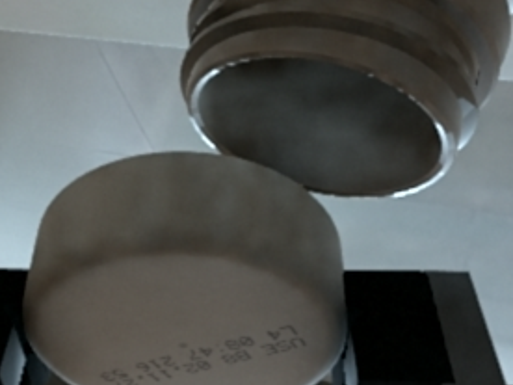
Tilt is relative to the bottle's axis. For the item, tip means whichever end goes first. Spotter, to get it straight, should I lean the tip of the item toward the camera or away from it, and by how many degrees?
Toward the camera, 20.7°
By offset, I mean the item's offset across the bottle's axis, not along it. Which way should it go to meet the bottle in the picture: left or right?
Right
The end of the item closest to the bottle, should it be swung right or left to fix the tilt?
It should be swung right.
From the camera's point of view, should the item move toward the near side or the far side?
Toward the near side.
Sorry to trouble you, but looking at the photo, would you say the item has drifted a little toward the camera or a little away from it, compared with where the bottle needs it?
away
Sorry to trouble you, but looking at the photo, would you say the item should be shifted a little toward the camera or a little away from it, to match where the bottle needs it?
toward
